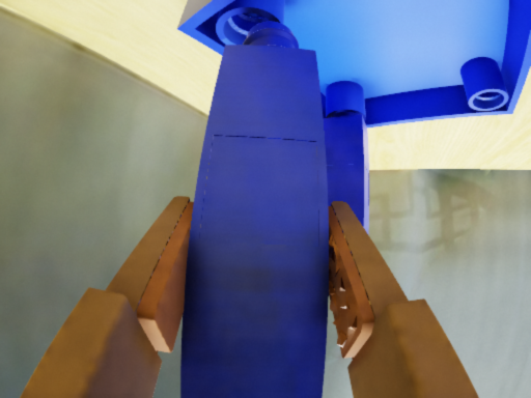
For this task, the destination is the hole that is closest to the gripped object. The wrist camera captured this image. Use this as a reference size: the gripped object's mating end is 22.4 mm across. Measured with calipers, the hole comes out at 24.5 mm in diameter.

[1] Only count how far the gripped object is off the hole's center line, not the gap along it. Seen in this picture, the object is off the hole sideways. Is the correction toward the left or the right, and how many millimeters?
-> Toward the left, 9.7 mm
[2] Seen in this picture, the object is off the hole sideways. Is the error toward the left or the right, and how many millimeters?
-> Toward the right, 9.7 mm
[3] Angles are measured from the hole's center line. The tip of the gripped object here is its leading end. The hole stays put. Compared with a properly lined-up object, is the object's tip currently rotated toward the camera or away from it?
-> The tip is rotated 12° away from the camera.
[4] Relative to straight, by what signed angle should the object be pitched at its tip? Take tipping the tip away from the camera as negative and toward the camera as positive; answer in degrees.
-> +12°
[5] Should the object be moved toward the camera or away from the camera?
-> away from the camera
